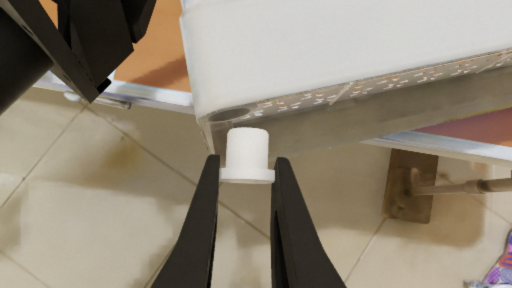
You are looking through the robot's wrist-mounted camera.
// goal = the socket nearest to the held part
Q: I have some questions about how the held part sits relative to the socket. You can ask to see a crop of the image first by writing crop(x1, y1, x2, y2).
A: crop(170, 80, 290, 200)
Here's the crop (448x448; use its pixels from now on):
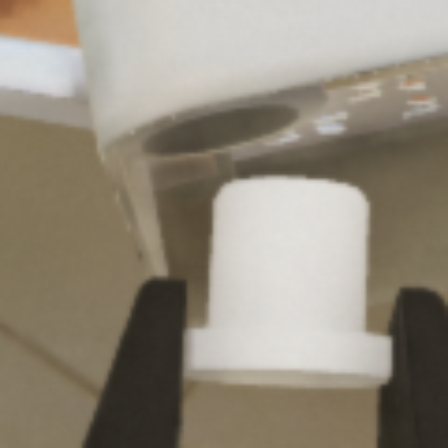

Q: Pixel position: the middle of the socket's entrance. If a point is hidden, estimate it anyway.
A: (220, 129)

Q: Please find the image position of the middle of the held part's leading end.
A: (291, 191)

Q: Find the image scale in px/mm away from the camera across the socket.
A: 2.5

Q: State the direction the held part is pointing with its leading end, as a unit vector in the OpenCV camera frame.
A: [0.04, -0.99, 0.15]

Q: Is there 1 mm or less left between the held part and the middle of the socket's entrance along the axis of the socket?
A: No

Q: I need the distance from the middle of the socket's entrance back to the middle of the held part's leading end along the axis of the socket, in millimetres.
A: 6.5 mm

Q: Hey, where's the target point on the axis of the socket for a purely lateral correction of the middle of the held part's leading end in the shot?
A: (237, 203)

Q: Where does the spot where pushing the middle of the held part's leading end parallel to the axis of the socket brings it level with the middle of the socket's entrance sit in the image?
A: (275, 117)

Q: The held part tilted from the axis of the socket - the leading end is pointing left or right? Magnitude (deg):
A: Right, 15 deg

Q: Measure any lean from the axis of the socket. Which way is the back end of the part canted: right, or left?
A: It's canted left.

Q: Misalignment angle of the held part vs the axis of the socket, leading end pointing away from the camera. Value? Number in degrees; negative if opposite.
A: +1

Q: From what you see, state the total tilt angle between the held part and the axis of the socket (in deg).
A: 15 deg
